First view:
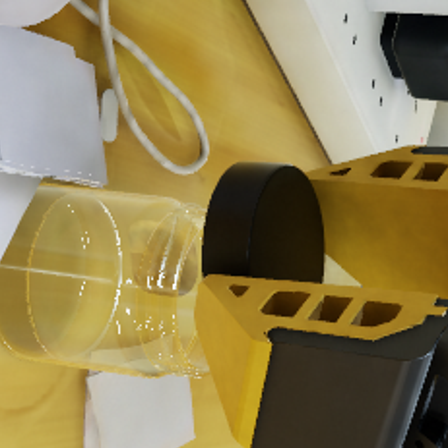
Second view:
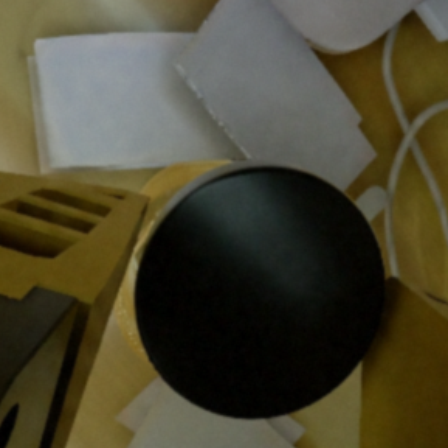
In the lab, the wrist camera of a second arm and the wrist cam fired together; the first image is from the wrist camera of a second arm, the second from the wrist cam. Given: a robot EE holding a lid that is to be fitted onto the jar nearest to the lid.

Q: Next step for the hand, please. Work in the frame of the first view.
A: Swing the lid's rear end 3 degrees toward the bottom of the picture and 2 degrees further from the camera, pivoting on its leading end. Shift the lid 11.5 mm toward the bottom of the picture and 1.0 mm further from the camera. Then guide it straight on.
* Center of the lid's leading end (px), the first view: (242, 256)
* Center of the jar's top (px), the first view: (213, 295)
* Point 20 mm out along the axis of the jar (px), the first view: (282, 304)
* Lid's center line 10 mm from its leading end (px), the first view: (276, 258)
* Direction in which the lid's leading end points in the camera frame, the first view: [-0.96, -0.11, 0.27]
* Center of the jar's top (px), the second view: (213, 296)
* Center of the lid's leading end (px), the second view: (255, 275)
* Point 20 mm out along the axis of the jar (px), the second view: (218, 338)
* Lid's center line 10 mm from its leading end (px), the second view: (262, 290)
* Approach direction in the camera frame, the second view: [-0.14, -0.18, 0.97]
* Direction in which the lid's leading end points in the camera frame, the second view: [-0.15, -0.12, 0.98]
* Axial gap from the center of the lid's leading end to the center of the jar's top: 7.6 mm
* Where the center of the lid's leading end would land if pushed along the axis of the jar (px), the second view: (250, 263)
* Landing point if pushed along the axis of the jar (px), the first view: (215, 252)
